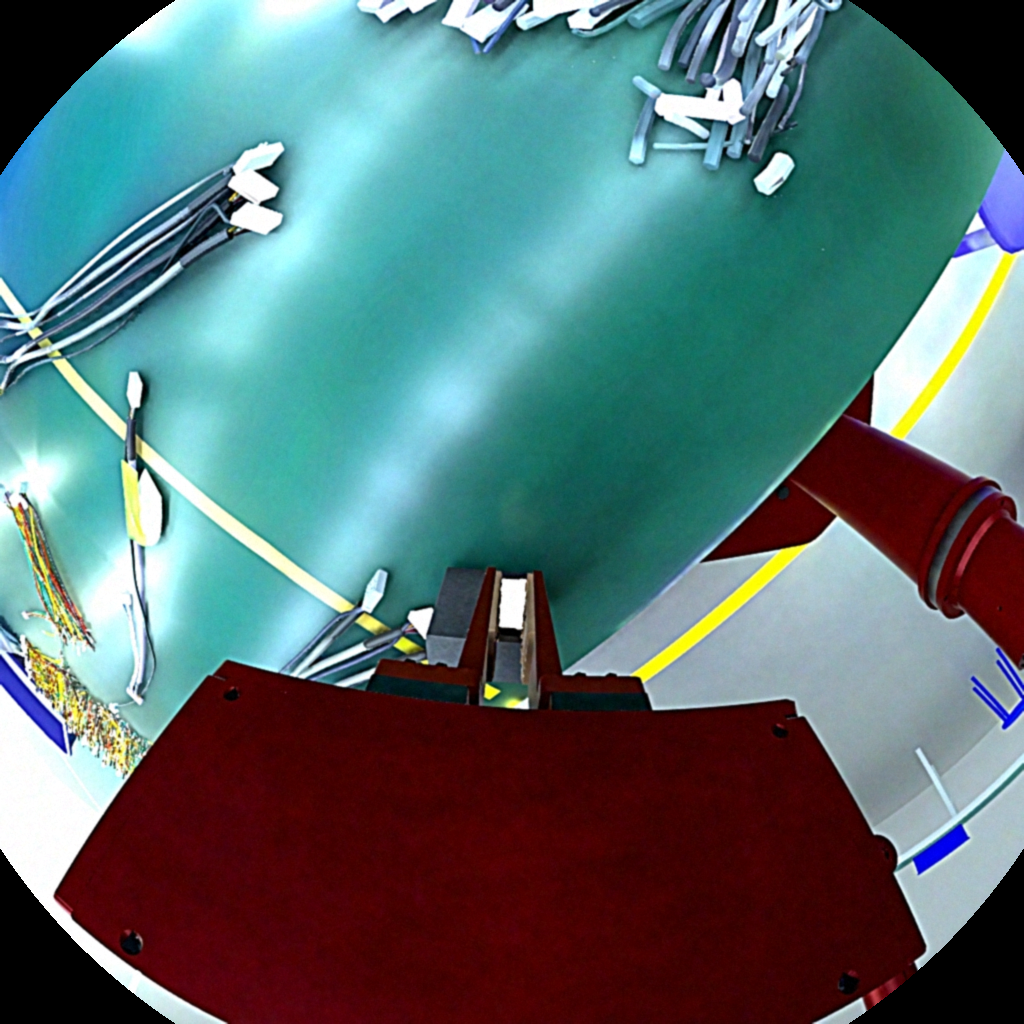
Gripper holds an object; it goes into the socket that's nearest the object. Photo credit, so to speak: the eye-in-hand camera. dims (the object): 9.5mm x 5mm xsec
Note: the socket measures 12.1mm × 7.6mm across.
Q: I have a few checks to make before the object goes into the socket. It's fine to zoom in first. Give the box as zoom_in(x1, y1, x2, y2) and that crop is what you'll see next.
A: zoom_in(450, 550, 550, 650)
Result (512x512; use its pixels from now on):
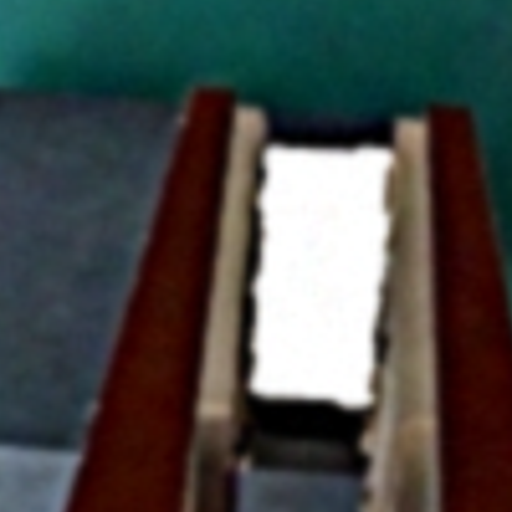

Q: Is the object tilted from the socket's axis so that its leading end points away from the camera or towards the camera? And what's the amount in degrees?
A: 4° towards

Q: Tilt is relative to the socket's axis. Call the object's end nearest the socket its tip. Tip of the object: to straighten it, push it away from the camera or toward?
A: Away

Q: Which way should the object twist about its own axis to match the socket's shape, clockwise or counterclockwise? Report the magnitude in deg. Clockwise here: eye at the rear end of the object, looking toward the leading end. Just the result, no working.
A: 1° clockwise
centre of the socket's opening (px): [333, 409]
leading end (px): [308, 383]
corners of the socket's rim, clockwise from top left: [259, 372], [411, 383], [410, 446], [253, 435]
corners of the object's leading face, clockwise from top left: [250, 361], [368, 369], [368, 406], [247, 398]
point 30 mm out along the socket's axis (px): [360, 92]
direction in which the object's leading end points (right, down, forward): [-0.07, 0.93, 0.36]
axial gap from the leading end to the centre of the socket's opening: 0.7 mm
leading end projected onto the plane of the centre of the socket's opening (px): [308, 390]
